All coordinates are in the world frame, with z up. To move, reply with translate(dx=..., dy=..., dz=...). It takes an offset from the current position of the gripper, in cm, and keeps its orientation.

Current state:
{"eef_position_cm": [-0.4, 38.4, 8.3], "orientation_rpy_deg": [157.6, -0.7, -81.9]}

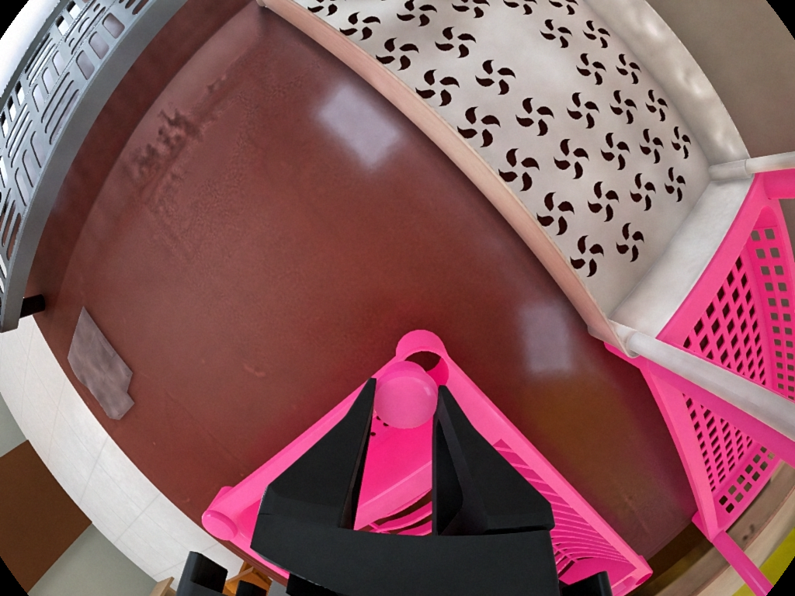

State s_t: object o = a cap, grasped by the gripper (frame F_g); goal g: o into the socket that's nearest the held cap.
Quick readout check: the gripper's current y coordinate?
38.4 cm

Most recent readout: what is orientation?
[157.6, -0.7, -81.9]

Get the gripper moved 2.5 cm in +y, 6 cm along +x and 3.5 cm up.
translate(dx=6.0, dy=2.5, dz=3.5)
